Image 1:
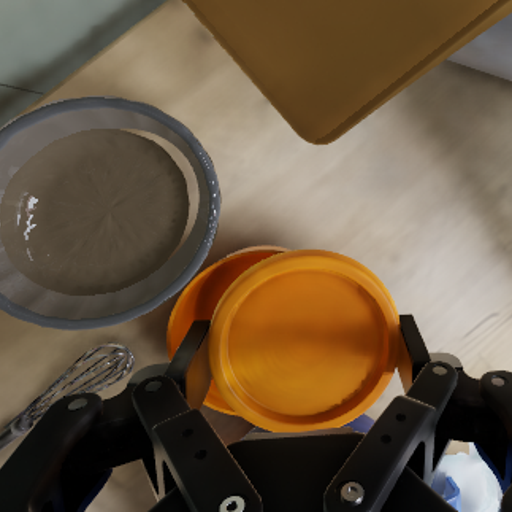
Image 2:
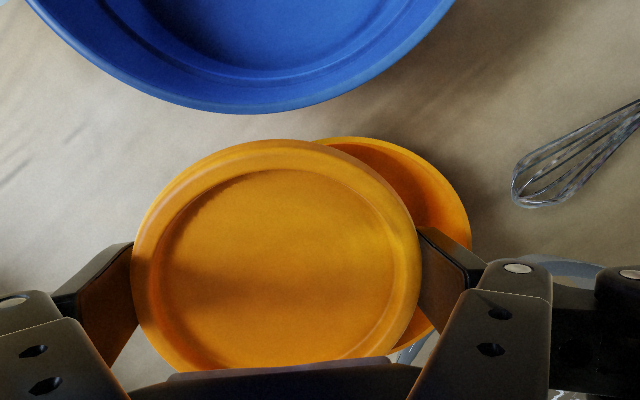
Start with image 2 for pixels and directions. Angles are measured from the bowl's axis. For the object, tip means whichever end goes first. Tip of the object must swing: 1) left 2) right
2
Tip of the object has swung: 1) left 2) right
1
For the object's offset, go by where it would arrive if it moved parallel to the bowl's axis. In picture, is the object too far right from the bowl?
No
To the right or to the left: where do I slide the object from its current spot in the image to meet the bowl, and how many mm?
To the right, 18 mm
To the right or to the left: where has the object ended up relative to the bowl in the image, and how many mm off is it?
To the left, 18 mm
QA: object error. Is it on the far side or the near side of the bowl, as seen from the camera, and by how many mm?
Far side, 1 mm
